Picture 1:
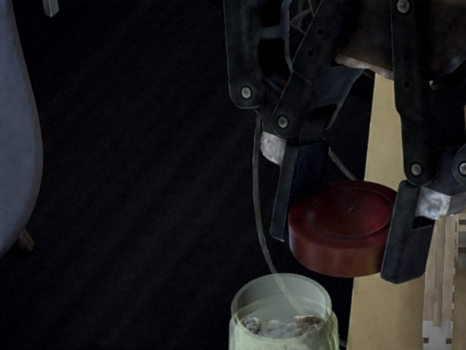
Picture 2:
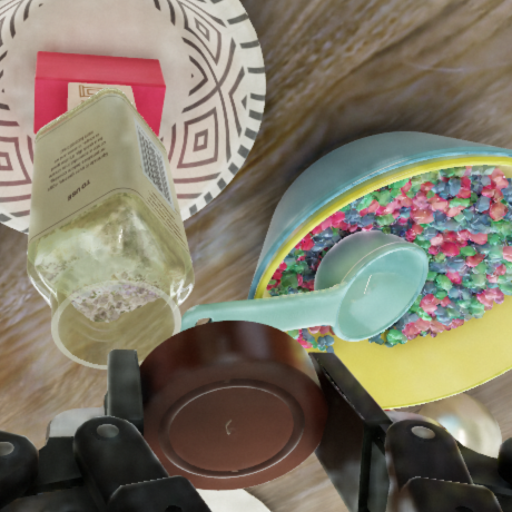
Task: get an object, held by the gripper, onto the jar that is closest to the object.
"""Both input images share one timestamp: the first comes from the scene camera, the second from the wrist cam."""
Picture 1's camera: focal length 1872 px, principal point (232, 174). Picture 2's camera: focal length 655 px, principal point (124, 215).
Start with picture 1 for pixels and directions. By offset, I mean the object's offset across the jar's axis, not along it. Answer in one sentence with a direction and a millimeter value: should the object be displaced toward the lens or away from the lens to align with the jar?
It should be displaced 3 mm away from the lens.
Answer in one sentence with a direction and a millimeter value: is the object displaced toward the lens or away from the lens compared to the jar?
It is displaced 3 mm toward the lens.
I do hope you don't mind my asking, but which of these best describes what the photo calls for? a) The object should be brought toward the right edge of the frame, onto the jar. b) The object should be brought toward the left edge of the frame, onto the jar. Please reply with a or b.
b
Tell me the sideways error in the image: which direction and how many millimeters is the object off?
Right, 27 mm
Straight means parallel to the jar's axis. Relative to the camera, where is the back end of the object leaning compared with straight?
Away from the camera
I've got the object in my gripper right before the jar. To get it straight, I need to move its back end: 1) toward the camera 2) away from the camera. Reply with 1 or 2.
1
